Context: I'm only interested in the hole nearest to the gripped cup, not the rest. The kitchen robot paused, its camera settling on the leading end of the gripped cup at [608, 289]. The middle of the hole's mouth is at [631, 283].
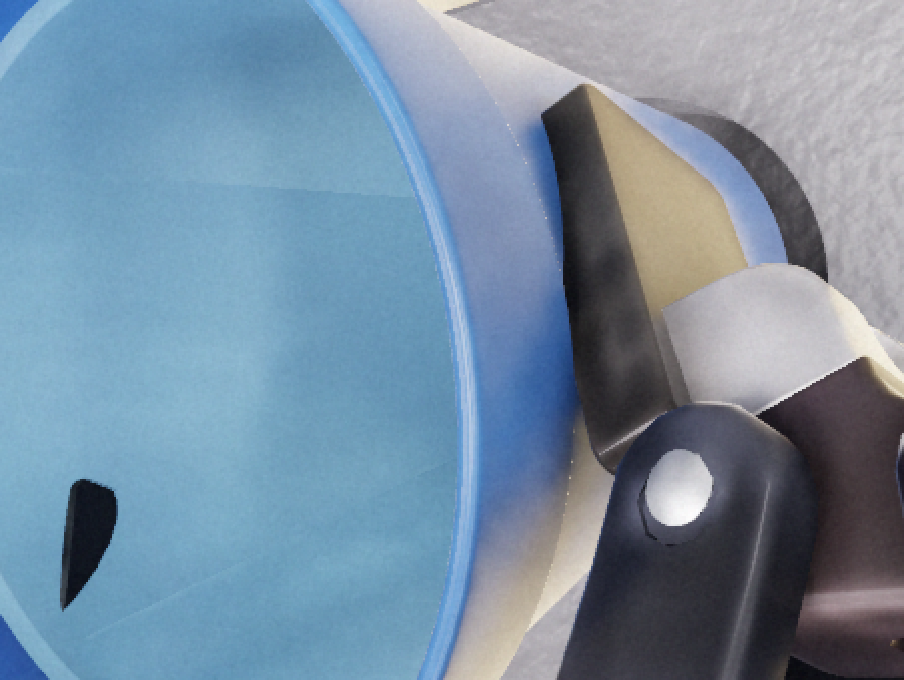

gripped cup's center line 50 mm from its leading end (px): [453, 315]
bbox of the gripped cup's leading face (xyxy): [454, 107, 792, 467]
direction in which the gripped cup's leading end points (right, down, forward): [0.57, -0.08, 0.82]
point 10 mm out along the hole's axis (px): [617, 286]
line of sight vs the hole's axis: 14.1°

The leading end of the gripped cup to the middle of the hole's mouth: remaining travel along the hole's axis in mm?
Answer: Unclear from nearly end-on: roughly 9 to 31 mm. A look from the side would help.
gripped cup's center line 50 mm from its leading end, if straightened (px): [504, 307]
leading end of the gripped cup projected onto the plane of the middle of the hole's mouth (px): [635, 285]

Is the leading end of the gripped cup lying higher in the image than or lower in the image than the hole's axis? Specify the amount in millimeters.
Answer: lower, 0.2 mm

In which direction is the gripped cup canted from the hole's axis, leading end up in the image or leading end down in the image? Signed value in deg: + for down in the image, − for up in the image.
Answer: -1.5
